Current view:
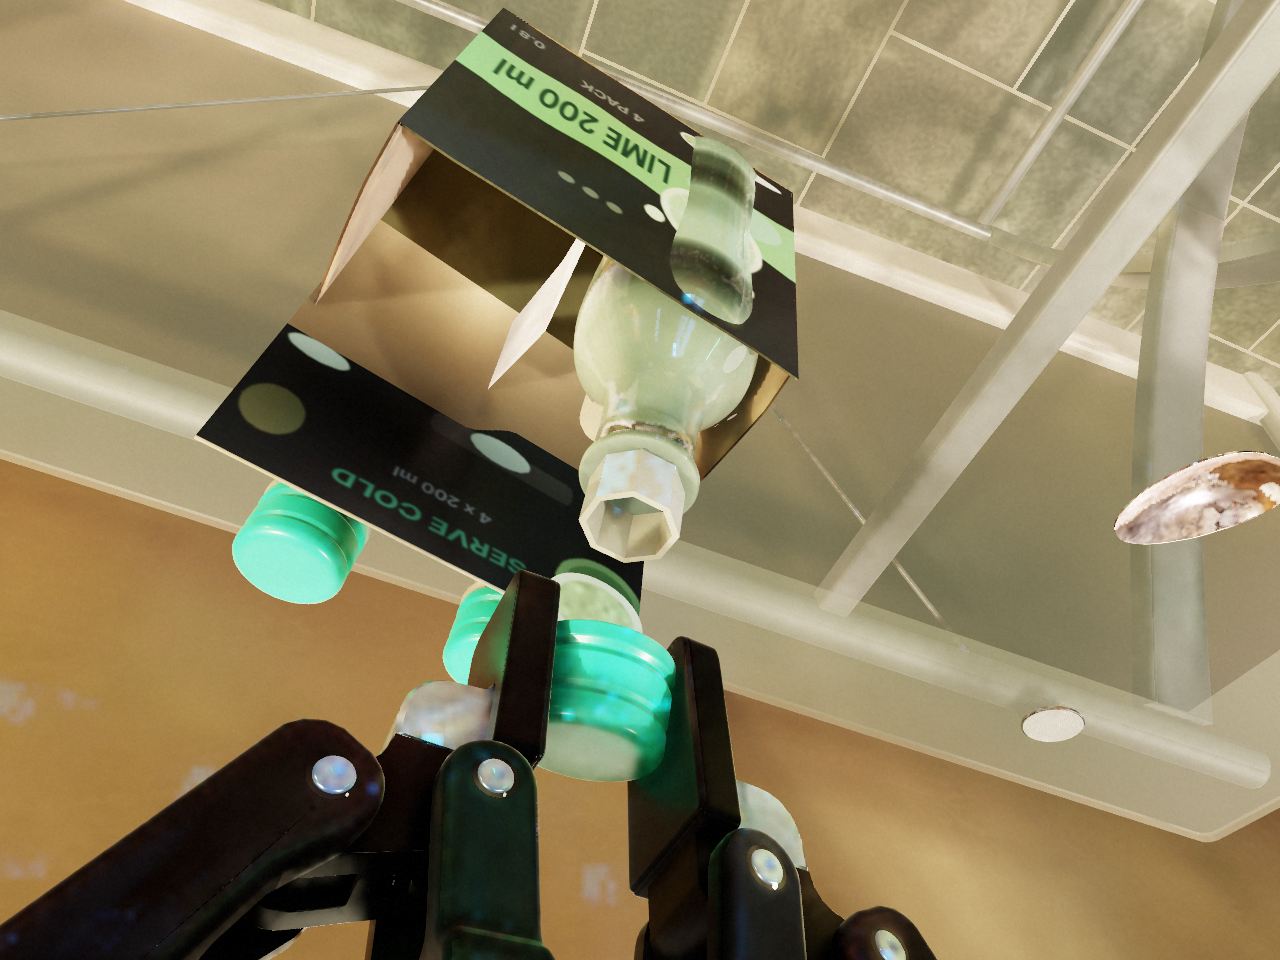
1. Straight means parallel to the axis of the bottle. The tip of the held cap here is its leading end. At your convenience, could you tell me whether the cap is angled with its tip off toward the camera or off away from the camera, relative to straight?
Toward
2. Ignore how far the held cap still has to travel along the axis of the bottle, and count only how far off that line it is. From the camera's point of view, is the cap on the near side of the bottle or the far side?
The near side.
